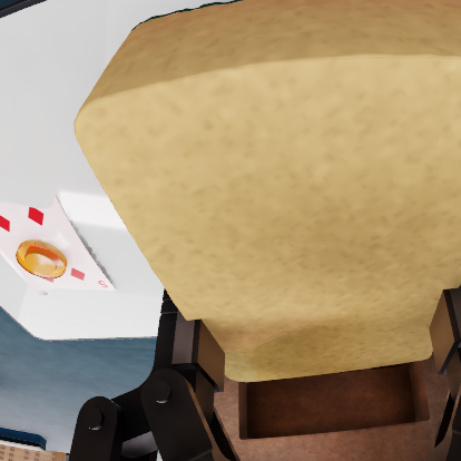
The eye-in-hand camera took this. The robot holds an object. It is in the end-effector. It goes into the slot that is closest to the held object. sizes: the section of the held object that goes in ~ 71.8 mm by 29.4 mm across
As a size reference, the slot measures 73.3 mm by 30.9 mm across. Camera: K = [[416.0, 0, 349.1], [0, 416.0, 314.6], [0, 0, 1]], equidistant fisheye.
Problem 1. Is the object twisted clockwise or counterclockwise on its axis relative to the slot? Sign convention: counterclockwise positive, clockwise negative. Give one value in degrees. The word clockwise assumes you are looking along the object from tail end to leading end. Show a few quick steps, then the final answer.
Across its leading end, its midline runs from [241, 345] to [416, 324]
Matched to the slot, that would run from [241, 345] to [416, 325]
So it's rolled about 0°
Final answer: 0
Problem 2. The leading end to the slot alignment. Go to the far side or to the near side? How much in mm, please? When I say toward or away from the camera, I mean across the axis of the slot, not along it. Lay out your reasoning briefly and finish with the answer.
Leading end at [328, 335], slot at [333, 392]
Gap along the axis ≈ 15.8 mm
Pushed straight in, it lands at [327, 353]
Its miss has a component of 38.2 px to the far side
Scale that way ≈ 2.42 px/mm
Offset = 38.2 / 2.42 = 15.8 mm
Final answer: 15.8 mm to the near side
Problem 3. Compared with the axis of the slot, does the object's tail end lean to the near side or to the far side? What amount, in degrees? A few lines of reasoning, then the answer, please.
If it were straight, the object would be seen about 26° from end-on
It's seen about 25° from end-on
Its tail end leans 26 - 25 = 1° to the near side, so its leading end points to the far side
Final answer: 1 deg to the near side
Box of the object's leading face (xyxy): [242, 293, 424, 382]
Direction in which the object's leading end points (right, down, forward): [0.00, 0.46, 0.89]
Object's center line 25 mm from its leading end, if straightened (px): [331, 299]
